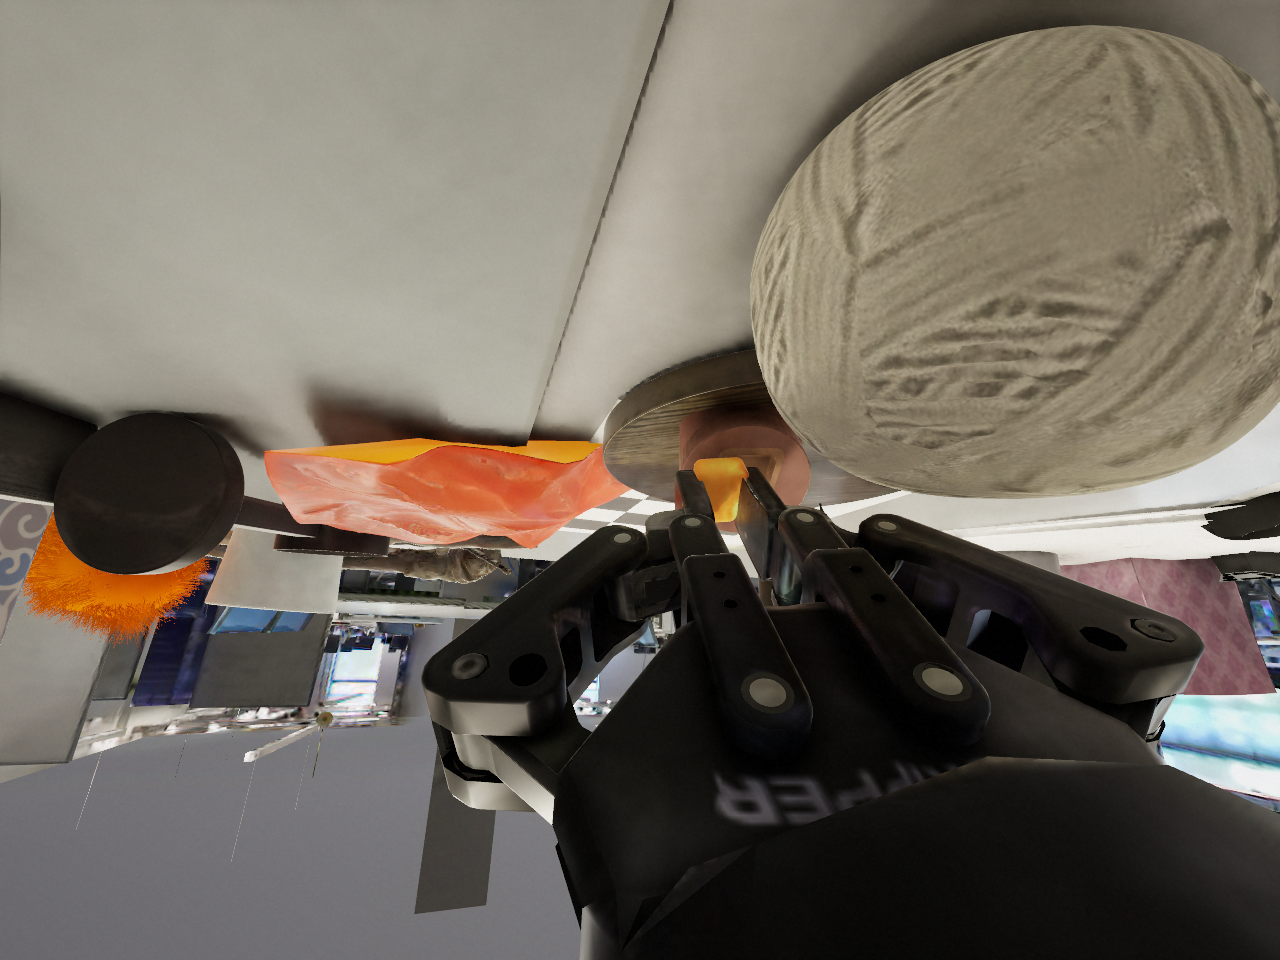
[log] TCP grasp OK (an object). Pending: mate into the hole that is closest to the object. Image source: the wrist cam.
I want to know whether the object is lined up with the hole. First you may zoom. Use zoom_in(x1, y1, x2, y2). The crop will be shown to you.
zoom_in(590, 350, 810, 570)
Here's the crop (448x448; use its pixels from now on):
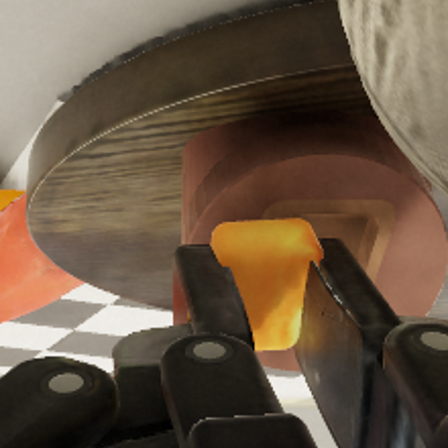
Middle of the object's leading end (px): (251, 265)
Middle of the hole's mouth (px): (315, 270)
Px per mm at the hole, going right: 5.6
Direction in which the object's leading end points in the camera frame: [-0.04, -0.60, 0.80]
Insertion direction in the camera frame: [0.04, -0.54, 0.84]
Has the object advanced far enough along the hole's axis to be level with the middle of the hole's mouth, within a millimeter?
No
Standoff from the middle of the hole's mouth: 9.2 mm
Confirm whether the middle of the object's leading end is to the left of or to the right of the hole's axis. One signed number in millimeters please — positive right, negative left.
-10.6
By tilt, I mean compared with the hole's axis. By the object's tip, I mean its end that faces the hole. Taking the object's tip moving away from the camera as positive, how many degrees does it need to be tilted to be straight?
5°
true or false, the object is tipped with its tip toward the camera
true
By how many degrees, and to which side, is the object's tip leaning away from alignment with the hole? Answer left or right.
4 degrees, left
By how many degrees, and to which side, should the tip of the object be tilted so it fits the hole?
4° to the right
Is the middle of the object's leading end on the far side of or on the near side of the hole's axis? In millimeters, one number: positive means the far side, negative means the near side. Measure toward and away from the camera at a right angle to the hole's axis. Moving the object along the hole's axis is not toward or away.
-9.9
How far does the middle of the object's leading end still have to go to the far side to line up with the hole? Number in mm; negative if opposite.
+9.9
